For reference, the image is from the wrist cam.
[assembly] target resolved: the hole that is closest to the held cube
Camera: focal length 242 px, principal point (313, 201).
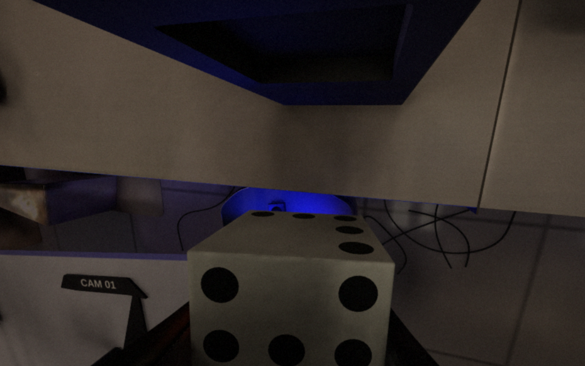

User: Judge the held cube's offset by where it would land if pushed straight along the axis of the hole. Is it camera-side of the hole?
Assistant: Yes.
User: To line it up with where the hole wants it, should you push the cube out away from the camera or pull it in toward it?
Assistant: Push out
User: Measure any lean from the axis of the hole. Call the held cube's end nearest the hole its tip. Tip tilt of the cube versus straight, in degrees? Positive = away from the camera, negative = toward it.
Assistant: +4.5°
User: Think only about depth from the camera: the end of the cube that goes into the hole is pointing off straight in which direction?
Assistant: Away from the camera
